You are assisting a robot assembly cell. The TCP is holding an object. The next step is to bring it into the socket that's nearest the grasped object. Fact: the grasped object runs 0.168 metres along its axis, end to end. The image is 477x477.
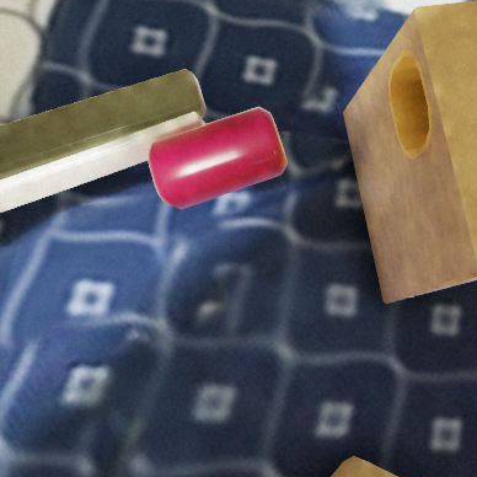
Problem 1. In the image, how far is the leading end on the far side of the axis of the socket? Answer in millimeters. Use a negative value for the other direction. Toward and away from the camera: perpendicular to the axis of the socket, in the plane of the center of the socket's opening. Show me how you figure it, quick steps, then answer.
Leading end at (279, 138), socket at (408, 105)
Gap along the axis ≈ 24.3 mm
Pushed straight in, it lands at (413, 116)
Its miss has a component of 3.2 px closer to the camera
Scale that way ≈ 1.75 px/mm
Offset = 3.2 / 1.75 = 1.8 mm
Final answer: -1.8
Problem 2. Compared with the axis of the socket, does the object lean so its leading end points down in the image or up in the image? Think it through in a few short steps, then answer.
Leading end at (279, 138)
30 mm back along its center line: (97, 196)
If it were straight, that would be at (84, 170)
The difference has a component of 29.0 px down in the image
At about 6.33 px/mm, that's 29.0 / 6.33 = 4.6 mm
Its back end leans asin(4.6 / 30) = 9° that way, so its leading end points up in the image
Final answer: Up
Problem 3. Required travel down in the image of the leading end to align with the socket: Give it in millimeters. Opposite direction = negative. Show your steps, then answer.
Leading end at (279, 138), socket at (408, 105)
Gap along the axis ≈ 24.3 mm
Pushed straight in, it lands at (413, 116)
Its miss has a component of 11.6 px down in the image
Scale that way ≈ 5.46 px/mm
Offset = 11.6 / 5.46 = 2.1 mm
Final answer: -2.1
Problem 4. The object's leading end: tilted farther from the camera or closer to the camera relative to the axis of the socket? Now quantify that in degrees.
Closer, 11°
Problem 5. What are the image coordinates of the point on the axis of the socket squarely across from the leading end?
(275, 126)
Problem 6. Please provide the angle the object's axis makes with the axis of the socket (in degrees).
14°
